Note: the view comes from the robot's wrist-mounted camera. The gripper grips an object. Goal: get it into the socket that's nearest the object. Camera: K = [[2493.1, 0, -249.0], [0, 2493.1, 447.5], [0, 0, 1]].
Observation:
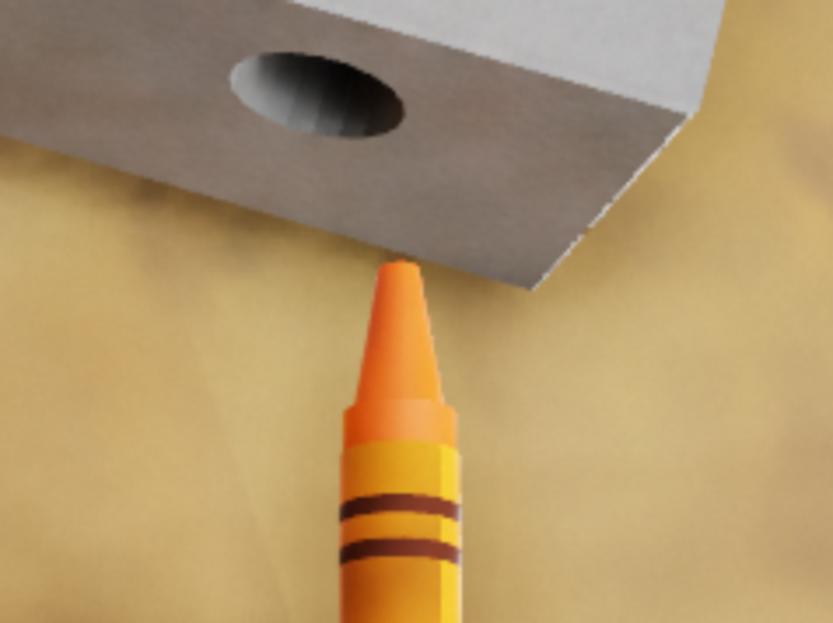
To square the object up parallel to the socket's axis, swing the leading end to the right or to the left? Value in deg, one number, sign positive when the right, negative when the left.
+14.2
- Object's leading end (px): (398, 263)
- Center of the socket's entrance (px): (316, 96)
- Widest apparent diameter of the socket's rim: 180 px
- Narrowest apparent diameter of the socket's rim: 77 px
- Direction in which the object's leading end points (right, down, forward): [0.06, -0.96, 0.26]
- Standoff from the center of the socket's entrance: 11.5 mm
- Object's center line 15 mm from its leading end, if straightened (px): (344, 460)
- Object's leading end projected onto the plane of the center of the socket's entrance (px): (437, 117)
